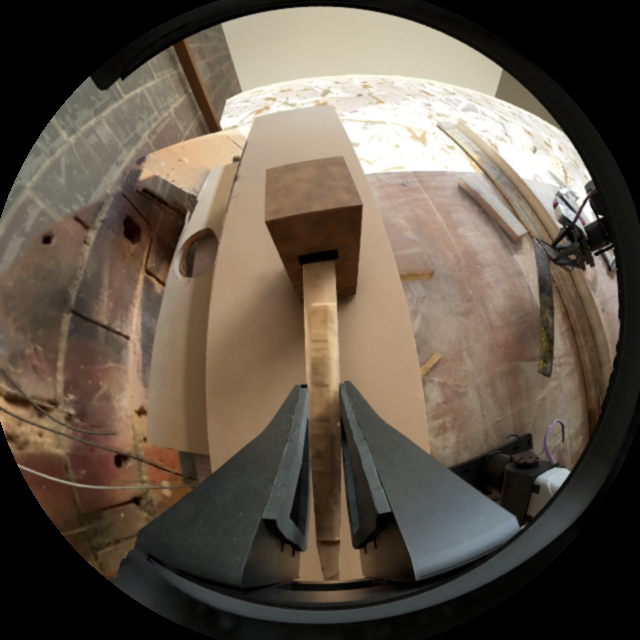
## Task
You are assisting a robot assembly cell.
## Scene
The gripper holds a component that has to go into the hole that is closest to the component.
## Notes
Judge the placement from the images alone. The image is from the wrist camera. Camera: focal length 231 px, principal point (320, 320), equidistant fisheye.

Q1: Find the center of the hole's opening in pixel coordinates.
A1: (318, 257)
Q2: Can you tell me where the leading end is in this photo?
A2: (319, 262)
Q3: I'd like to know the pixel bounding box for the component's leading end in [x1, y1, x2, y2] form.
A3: [303, 259, 334, 265]
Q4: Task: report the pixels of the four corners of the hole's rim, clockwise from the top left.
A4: (296, 255), (338, 248), (338, 258), (299, 265)
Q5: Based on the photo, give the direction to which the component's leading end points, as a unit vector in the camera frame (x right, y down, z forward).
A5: [-0.05, -0.94, 0.33]
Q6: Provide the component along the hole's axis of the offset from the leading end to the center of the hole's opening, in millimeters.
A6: 2 mm
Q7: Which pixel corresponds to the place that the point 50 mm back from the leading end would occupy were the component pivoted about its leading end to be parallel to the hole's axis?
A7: (334, 356)
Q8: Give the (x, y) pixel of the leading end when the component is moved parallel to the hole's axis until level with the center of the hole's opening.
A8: (318, 259)
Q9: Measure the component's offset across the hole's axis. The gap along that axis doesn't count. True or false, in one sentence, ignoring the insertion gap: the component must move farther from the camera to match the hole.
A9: False, it must not move farther from the camera.
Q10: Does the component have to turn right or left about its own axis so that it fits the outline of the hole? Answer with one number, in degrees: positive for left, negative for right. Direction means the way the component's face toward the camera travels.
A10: +3
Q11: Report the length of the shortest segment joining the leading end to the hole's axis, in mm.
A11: 2 mm
